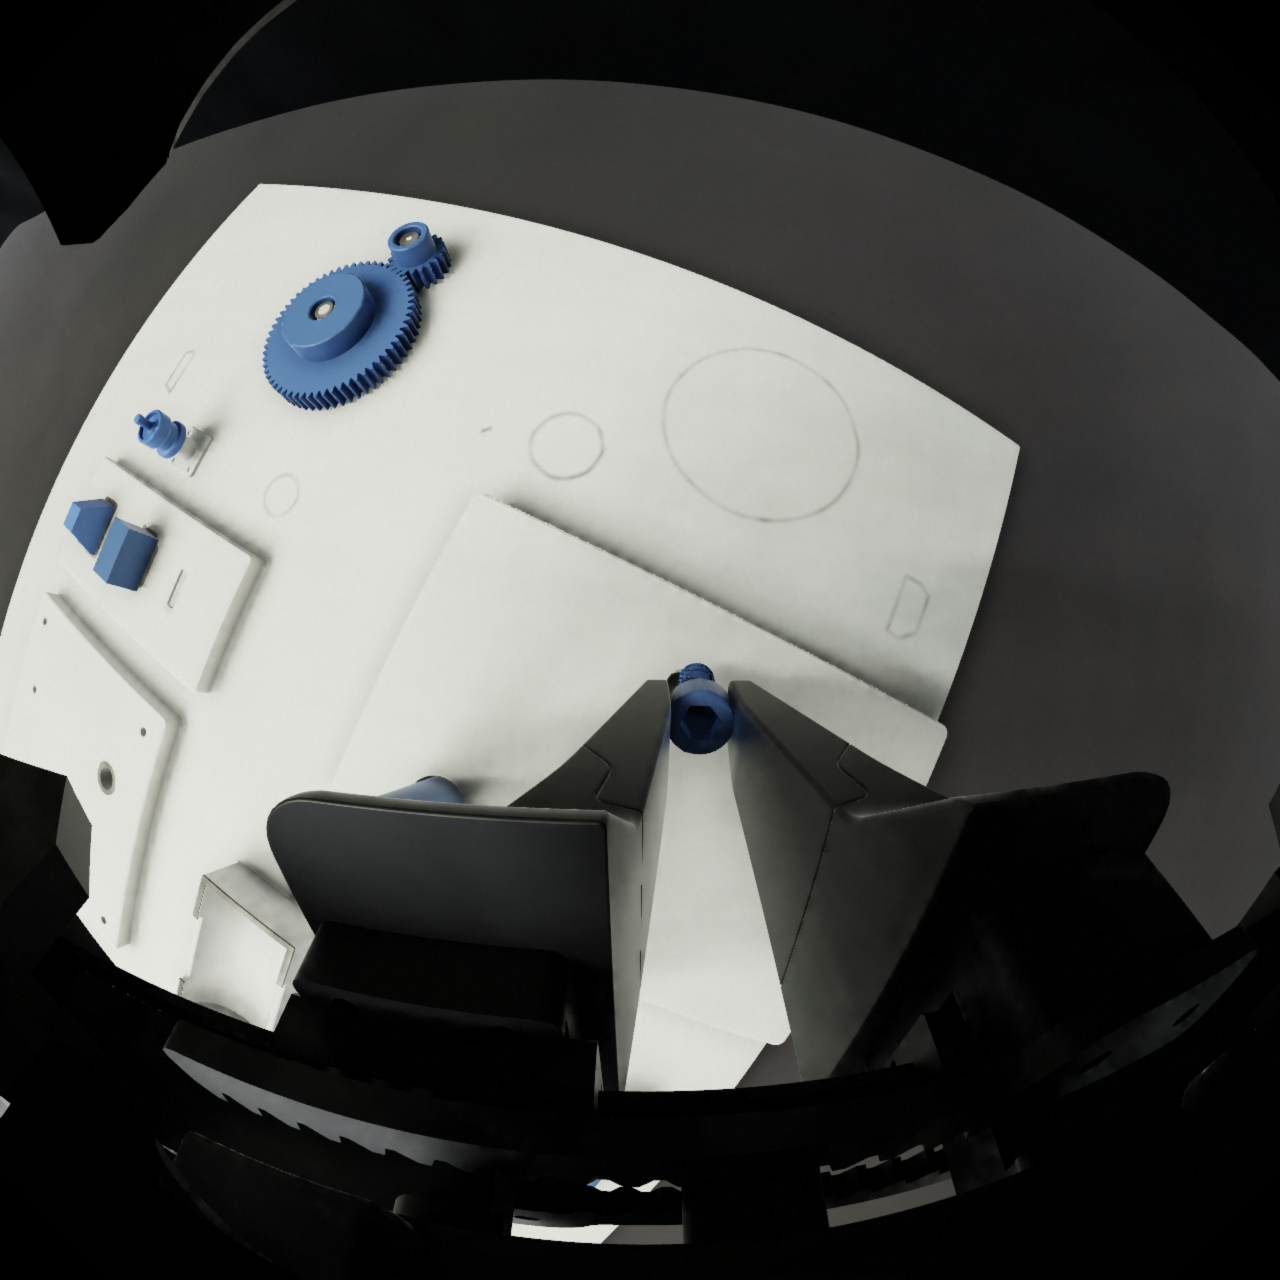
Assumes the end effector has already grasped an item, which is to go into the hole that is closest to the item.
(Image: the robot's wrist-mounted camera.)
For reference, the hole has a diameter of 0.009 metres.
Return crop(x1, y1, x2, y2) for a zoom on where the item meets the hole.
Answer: crop(610, 590, 760, 740)
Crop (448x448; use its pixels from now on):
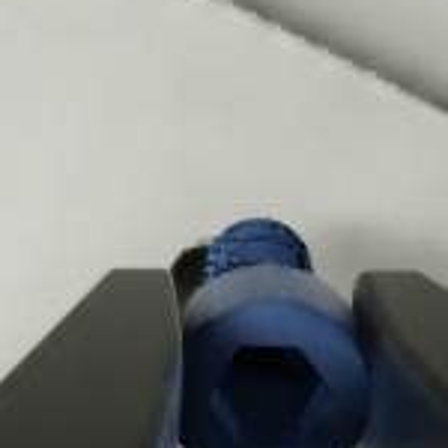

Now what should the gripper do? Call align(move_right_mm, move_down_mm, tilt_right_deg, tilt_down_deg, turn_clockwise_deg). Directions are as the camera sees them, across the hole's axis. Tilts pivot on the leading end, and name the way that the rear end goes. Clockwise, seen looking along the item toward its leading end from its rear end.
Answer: align(-1.5, 1.2, 5, -19, 0)

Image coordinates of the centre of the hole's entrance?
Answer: (220, 288)

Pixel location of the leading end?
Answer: (257, 267)

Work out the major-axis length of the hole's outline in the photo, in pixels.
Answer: 106

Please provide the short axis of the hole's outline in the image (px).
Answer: 103

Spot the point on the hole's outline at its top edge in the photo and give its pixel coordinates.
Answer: (220, 235)

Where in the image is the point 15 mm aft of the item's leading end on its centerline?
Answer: (263, 329)

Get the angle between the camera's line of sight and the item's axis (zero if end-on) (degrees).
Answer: 16.6

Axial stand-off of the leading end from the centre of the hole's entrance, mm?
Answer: Unclear from nearly end-on: probably 13 to 28 mm. A look from the side would help.

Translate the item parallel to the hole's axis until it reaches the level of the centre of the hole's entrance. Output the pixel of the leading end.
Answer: (238, 274)

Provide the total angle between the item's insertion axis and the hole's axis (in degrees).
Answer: 19.6
